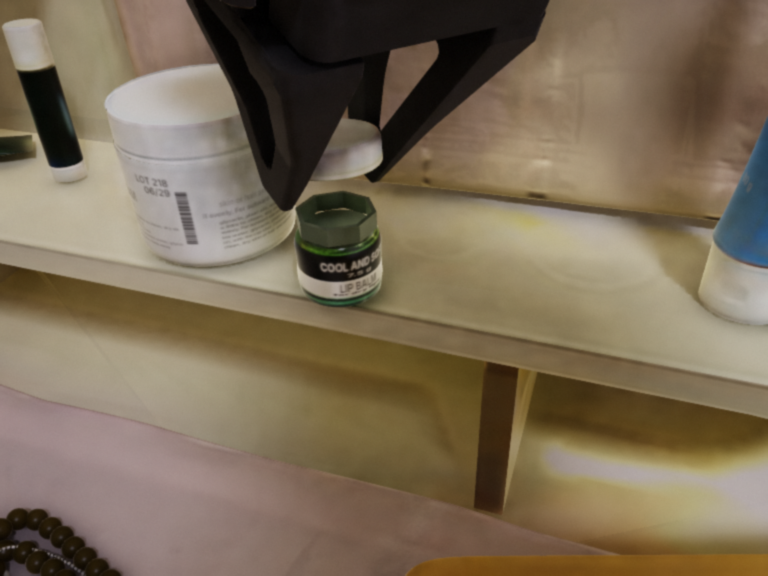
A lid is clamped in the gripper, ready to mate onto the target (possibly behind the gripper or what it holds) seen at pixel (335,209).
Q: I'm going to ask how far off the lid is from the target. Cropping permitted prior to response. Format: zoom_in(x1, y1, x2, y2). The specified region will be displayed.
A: zoom_in(260, 100, 410, 250)
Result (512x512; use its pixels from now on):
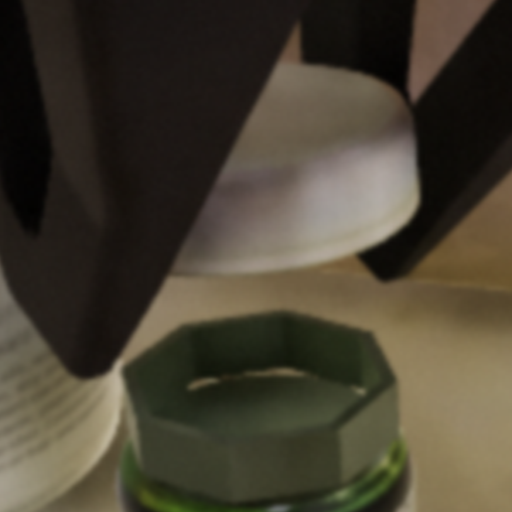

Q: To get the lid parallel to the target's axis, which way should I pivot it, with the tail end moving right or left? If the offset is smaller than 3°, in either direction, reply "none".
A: none

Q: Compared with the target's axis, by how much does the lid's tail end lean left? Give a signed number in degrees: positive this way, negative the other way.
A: 1

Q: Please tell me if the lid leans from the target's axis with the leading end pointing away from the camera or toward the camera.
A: Toward

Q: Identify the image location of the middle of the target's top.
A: (258, 374)

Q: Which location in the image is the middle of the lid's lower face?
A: (244, 210)

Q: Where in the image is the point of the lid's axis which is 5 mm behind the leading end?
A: (239, 159)

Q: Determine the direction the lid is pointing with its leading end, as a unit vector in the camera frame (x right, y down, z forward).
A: [0.06, 0.85, 0.53]

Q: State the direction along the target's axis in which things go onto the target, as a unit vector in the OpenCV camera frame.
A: [0.03, 0.82, 0.58]

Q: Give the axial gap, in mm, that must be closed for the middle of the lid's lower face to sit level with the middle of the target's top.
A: 17.5 mm

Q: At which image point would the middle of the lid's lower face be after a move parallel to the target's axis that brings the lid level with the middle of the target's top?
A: (258, 376)
